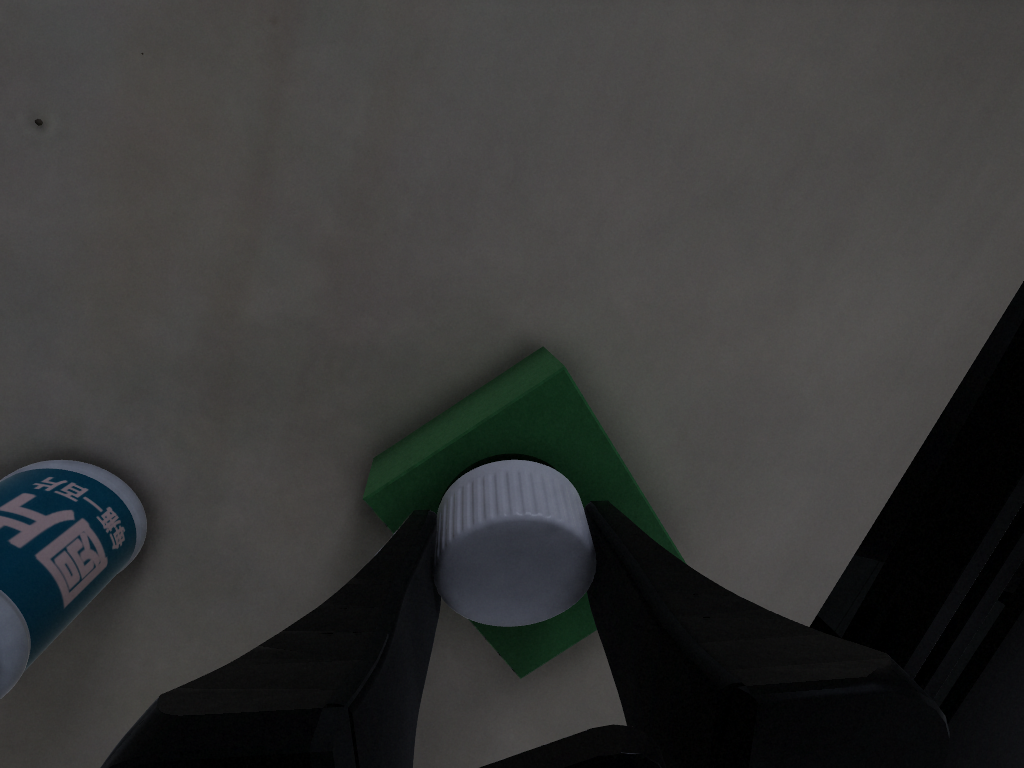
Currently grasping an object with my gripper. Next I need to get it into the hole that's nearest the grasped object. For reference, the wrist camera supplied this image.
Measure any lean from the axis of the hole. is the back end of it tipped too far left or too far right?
left
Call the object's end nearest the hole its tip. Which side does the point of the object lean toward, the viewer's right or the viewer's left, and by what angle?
The viewer's right, 7°
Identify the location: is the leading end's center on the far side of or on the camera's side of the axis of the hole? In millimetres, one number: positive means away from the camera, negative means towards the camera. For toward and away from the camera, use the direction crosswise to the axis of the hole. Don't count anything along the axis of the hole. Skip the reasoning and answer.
-6
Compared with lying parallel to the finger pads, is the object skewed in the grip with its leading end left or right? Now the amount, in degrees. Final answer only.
2 deg left
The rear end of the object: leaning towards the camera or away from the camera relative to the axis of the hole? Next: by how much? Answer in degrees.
11 deg away
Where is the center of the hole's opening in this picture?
[507, 517]
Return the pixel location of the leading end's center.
[510, 516]
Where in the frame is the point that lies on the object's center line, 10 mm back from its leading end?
[513, 547]
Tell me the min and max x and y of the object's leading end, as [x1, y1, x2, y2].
[437, 458, 581, 566]
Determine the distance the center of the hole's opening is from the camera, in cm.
13.6 cm
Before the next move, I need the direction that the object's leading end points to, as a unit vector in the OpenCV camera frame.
[-0.08, -0.48, 0.87]
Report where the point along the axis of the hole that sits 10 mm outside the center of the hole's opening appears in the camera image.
[513, 539]
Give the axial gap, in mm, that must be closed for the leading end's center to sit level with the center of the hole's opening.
10 mm
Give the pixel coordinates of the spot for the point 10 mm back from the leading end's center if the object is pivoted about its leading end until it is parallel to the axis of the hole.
[516, 539]
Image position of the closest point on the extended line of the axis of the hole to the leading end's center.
[512, 538]
